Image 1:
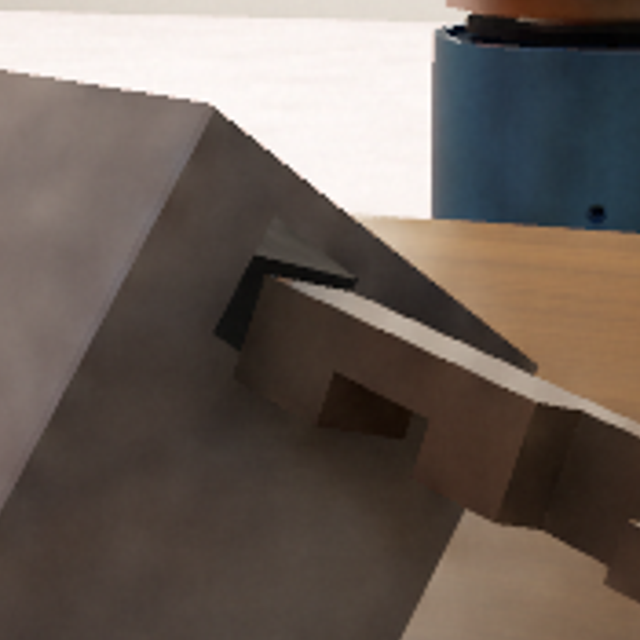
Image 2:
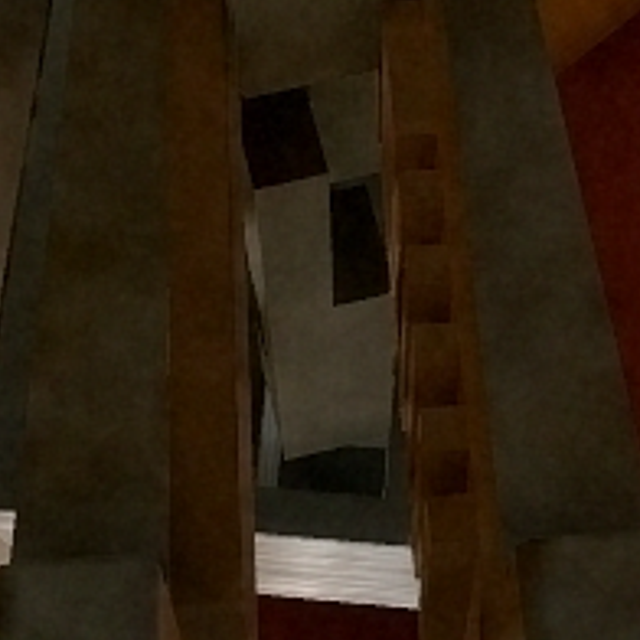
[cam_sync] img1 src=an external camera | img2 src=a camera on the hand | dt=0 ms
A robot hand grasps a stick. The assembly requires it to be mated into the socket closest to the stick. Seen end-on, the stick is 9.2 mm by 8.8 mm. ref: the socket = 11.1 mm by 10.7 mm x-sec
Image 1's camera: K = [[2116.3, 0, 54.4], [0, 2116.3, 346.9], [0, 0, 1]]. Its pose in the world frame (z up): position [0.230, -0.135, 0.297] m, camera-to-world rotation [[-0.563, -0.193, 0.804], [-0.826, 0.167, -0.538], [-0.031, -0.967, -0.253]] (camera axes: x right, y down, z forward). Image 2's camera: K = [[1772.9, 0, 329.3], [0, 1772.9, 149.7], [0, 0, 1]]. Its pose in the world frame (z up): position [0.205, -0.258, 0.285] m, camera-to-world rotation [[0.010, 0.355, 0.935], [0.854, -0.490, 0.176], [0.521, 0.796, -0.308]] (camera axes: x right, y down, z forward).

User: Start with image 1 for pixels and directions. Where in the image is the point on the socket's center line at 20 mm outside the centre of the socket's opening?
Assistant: (464, 354)
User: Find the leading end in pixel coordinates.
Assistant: (292, 335)
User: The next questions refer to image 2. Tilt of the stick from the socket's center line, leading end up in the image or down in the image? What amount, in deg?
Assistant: Down, 7 degrees
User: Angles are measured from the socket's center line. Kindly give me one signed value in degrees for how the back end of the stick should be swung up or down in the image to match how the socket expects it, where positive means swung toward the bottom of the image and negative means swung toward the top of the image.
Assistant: +7°
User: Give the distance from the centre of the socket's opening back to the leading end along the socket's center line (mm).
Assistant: 2 mm
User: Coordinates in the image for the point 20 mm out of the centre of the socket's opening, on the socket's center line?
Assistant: (322, 375)
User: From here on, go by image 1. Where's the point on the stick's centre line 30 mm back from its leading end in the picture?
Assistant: (554, 467)
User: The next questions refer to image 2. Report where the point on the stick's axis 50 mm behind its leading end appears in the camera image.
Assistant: (312, 120)
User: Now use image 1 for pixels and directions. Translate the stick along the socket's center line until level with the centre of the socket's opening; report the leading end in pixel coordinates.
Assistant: (276, 330)
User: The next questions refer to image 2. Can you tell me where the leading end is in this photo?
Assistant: (325, 400)
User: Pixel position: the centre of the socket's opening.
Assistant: (325, 430)
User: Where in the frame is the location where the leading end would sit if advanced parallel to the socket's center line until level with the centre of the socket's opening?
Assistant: (325, 405)
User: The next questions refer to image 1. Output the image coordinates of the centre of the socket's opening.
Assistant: (287, 306)
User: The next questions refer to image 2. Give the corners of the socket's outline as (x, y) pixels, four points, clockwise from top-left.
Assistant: (268, 364), (394, 375), (384, 497), (255, 485)
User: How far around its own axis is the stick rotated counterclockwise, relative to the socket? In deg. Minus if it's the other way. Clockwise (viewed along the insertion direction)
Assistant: 19
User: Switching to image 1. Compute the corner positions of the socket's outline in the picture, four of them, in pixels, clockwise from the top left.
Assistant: (274, 215), (358, 279), (299, 393), (212, 333)
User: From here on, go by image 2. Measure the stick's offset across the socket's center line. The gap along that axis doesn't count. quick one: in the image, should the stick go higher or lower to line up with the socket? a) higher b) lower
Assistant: b
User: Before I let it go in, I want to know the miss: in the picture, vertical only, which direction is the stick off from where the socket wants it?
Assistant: Up
